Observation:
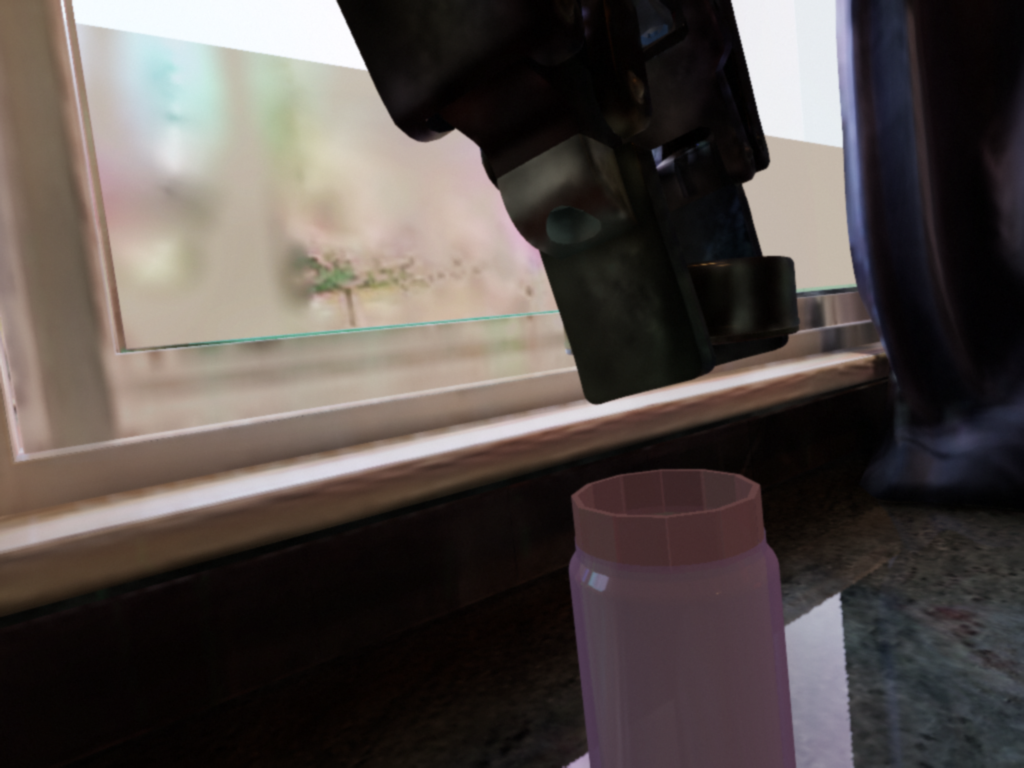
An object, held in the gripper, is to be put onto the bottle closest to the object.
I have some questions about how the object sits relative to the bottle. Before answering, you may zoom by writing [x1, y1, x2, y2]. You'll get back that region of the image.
[510, 280, 930, 700]
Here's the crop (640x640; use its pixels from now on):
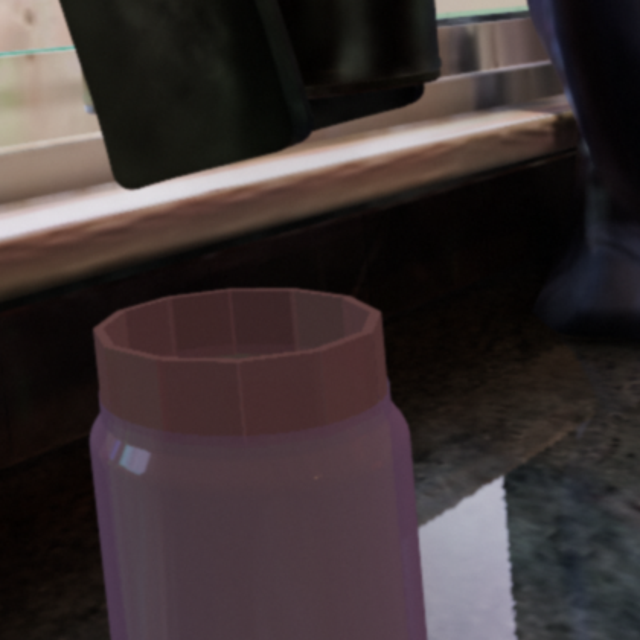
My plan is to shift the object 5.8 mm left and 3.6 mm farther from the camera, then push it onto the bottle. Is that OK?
Yes. It's already straight, so go ahead.
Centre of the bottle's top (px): (232, 320)
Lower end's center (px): (255, 96)
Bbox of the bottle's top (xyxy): [95, 288, 380, 362]
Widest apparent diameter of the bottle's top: 285 px
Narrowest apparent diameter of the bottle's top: 72 px
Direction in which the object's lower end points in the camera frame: [0.11, 0.99, 0.08]
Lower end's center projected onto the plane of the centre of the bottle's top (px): (276, 325)
